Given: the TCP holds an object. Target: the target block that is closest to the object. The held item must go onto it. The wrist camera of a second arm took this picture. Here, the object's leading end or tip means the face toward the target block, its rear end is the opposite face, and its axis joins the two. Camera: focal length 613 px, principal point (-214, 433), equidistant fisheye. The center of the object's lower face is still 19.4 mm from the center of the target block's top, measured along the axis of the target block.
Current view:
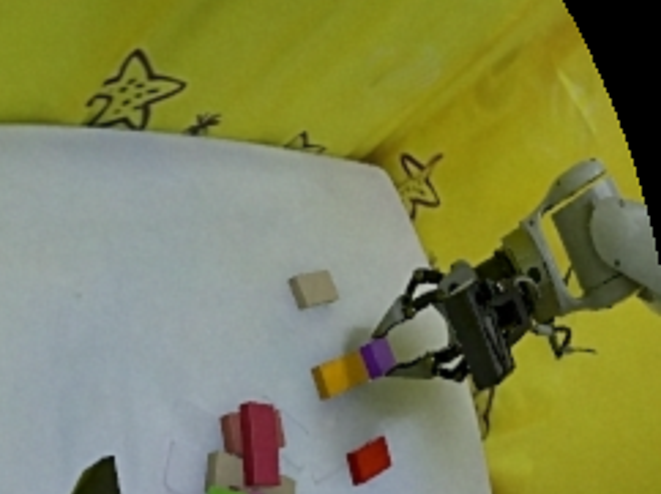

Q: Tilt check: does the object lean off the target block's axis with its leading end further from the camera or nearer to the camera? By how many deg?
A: Nearer, 12.5°

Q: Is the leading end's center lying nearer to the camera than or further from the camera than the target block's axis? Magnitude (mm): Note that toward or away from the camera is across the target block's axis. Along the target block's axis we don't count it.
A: Can't tell exactly from this view: probably between 14.0 mm further and 35.0 mm further. I'd look again from closer, or from another side.

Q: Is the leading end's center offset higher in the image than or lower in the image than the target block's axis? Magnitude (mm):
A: Unclear from this view: probably between 8.0 mm higher and 3.0 mm lower. I'd look again from closer, or from another side.

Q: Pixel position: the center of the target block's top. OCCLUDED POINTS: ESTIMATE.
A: (349, 371)

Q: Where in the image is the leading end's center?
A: (372, 358)

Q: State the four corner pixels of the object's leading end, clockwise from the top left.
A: (358, 348), (374, 338), (386, 367), (370, 381)

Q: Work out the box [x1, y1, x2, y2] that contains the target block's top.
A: [319, 346, 376, 398]

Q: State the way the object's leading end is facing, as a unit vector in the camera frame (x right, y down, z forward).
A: [-0.23, 0.28, 0.93]

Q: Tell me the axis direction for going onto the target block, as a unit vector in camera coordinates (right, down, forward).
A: [-0.03, 0.20, 0.98]

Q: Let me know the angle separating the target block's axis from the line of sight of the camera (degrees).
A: 56.5°

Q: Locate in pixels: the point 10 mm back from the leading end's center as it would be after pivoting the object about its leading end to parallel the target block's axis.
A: (380, 355)

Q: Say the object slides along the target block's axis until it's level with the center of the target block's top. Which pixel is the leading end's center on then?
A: (357, 364)

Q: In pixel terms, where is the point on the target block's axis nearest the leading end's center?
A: (364, 365)
